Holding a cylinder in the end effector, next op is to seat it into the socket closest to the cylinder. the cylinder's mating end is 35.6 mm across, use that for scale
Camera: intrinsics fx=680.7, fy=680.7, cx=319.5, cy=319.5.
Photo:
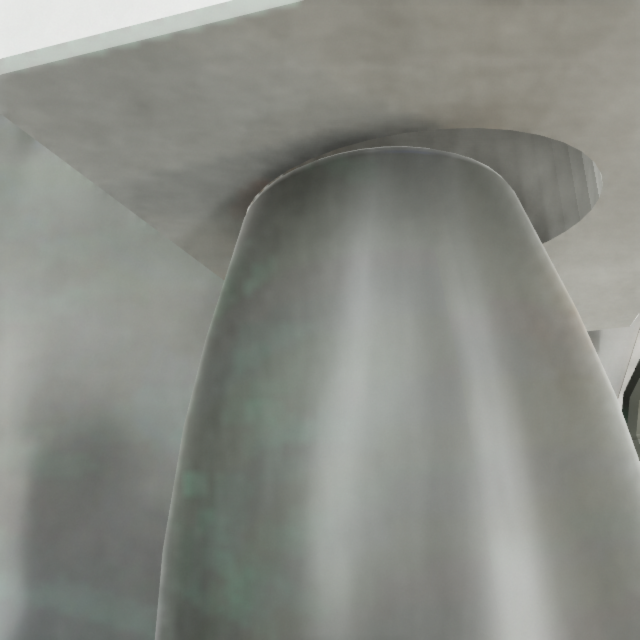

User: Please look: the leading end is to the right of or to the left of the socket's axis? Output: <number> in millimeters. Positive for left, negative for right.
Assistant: +4.0
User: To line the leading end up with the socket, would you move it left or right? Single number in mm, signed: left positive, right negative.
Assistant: -4.0
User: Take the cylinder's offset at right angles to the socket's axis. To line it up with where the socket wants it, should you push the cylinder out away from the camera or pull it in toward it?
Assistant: Push out
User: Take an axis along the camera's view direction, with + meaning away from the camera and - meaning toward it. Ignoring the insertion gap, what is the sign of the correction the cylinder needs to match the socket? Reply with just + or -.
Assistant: +
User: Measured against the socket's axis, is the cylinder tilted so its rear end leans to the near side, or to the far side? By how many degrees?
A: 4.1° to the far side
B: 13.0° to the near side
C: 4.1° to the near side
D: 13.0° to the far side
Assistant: C
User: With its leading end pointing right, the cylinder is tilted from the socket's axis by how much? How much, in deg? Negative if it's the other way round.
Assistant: 0.0
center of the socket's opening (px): (418, 220)
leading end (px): (377, 212)
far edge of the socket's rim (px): (419, 275)
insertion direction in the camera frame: [-0.06, -0.96, 0.26]
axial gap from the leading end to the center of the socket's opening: 2.5 mm
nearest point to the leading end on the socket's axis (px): (420, 242)
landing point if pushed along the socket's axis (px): (375, 188)
